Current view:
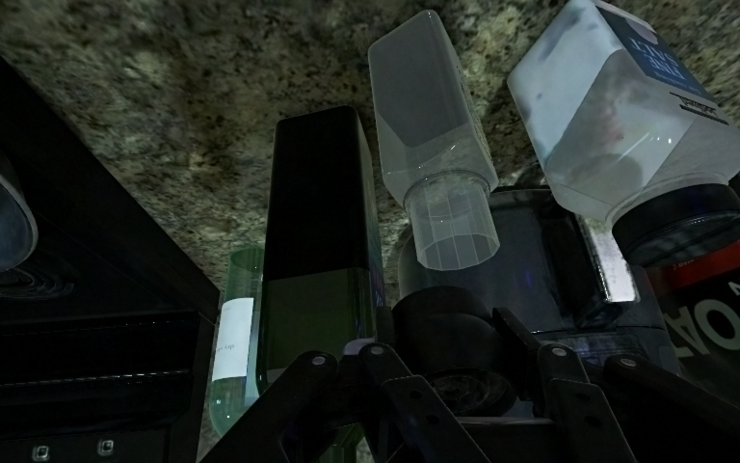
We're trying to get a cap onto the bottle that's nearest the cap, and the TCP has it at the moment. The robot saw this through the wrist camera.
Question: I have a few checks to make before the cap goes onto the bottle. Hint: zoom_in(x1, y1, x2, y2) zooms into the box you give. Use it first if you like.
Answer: zoom_in(280, 173, 570, 463)
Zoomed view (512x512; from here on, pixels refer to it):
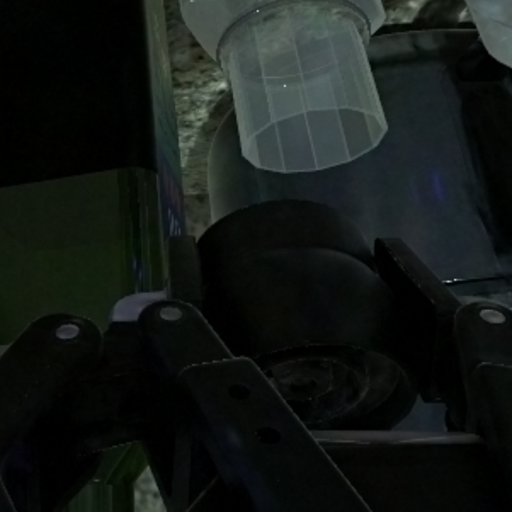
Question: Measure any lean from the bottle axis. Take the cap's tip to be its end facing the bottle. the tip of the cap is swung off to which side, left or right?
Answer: left
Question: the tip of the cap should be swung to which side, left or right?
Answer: right
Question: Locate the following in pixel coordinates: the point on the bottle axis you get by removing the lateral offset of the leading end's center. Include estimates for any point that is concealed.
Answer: x=339, y=255
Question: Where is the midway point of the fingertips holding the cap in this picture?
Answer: x=282, y=264
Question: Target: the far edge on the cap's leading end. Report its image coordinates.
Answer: x=292, y=315
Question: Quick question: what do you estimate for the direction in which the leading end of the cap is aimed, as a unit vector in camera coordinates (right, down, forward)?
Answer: [-0.01, -0.59, 0.81]
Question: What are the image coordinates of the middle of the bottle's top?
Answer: x=313, y=142
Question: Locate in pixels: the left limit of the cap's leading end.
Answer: x=191, y=278
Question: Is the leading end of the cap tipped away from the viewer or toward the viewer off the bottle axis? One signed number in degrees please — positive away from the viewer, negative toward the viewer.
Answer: 23
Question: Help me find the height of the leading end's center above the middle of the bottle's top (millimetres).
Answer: 33.2
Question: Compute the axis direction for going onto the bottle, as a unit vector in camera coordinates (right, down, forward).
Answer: [-0.08, -0.86, 0.51]
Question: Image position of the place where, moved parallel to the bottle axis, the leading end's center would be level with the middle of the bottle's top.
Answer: x=258, y=150
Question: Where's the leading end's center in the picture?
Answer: x=277, y=262
